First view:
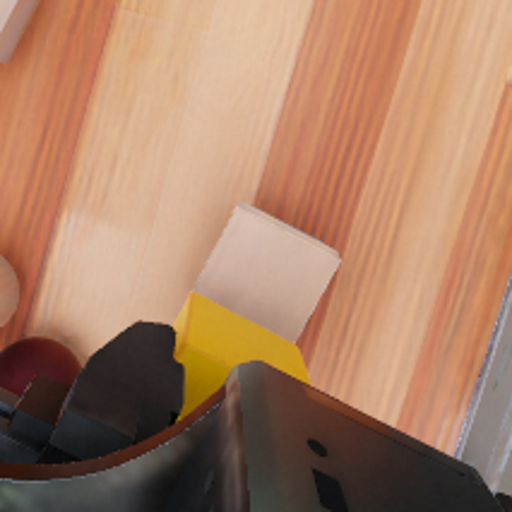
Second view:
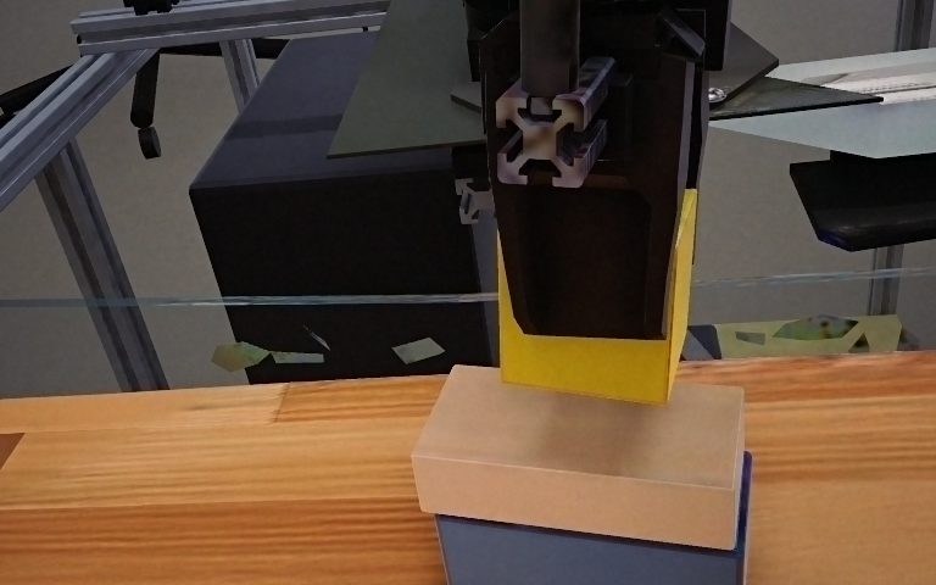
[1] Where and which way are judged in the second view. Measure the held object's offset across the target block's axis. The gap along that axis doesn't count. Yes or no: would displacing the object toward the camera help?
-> No

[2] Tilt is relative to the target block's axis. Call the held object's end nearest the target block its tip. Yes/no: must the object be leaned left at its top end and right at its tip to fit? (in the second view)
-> yes

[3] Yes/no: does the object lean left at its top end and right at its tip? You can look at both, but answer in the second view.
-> no

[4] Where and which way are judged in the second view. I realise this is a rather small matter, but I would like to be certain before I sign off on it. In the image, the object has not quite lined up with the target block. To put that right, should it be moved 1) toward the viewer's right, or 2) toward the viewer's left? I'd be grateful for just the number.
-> 2

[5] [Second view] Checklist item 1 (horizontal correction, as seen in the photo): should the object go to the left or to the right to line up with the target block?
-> Left

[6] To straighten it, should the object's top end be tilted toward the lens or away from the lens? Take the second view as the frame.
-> Toward the lens, 8 degrees.

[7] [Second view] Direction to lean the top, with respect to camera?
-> Toward the camera.

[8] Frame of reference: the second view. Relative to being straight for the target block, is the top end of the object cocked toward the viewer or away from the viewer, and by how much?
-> Away from the viewer, 8°
